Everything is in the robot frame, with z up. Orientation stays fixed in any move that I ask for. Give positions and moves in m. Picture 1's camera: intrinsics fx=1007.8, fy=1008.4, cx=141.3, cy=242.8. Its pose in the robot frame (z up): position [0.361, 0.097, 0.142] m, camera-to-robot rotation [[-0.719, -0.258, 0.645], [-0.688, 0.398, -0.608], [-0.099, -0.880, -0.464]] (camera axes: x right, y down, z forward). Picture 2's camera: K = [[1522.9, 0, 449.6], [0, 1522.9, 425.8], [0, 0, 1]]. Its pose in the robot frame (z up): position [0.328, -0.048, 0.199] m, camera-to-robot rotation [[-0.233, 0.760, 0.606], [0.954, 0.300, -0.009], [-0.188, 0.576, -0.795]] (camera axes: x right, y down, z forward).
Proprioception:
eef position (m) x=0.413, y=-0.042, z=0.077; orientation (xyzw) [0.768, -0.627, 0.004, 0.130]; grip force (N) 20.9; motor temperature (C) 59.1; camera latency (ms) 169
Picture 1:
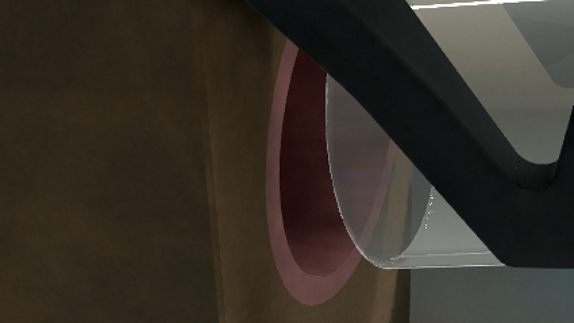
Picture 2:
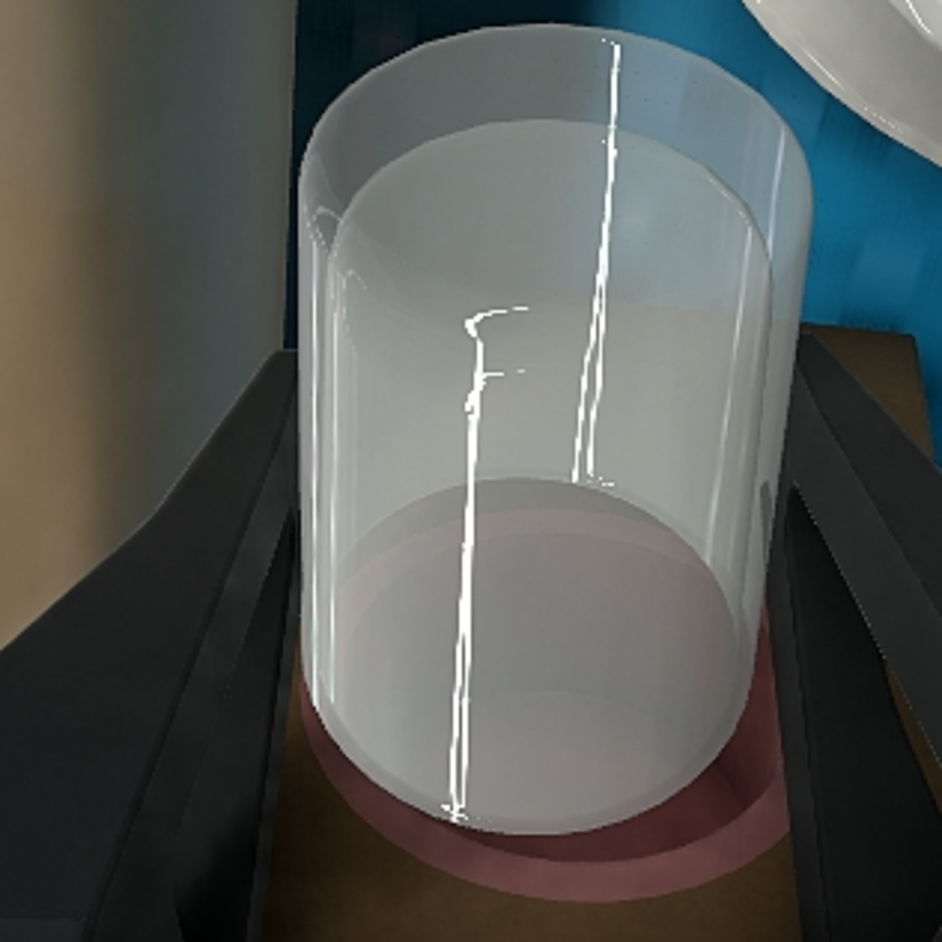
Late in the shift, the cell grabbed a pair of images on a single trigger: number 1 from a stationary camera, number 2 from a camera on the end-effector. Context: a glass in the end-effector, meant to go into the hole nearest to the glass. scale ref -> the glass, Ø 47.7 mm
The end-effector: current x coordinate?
0.413 m
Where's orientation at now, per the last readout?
[0.768, -0.627, 0.004, 0.130]
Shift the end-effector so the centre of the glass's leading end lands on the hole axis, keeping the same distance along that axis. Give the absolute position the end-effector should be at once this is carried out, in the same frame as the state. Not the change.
x=0.412, y=-0.037, z=0.077
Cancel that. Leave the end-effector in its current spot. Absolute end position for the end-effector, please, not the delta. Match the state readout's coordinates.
x=0.413, y=-0.042, z=0.077
